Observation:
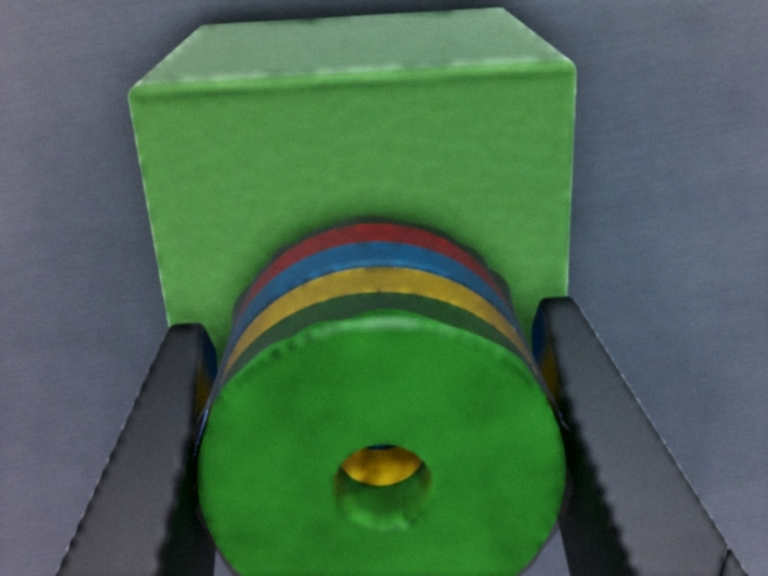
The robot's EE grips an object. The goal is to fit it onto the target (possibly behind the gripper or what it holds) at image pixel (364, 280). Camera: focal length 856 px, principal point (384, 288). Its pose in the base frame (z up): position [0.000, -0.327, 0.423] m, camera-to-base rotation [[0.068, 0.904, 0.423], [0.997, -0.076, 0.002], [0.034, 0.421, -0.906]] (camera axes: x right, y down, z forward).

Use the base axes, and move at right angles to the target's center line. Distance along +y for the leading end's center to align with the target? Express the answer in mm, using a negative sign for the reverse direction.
-1
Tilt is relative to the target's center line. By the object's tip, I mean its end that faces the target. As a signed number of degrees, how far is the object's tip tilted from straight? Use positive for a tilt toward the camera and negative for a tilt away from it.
-1.8°
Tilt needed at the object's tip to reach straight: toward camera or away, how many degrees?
Toward, 1.8°
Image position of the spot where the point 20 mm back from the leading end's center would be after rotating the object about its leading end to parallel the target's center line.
(377, 430)
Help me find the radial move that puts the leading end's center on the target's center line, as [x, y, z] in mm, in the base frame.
[-10.2, -0.6, 0.0]
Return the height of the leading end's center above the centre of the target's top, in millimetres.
4
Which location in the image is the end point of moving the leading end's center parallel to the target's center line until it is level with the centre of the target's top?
(373, 340)
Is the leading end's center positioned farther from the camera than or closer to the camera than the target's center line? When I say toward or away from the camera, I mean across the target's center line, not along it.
Farther
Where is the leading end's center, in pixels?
(374, 354)
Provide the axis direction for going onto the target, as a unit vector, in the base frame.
[0.00, 0.00, -1.00]
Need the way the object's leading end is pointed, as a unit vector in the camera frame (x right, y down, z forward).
[-0.03, -0.39, 0.92]
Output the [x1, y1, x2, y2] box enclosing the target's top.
[117, 59, 576, 461]
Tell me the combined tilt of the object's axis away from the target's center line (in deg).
1.8
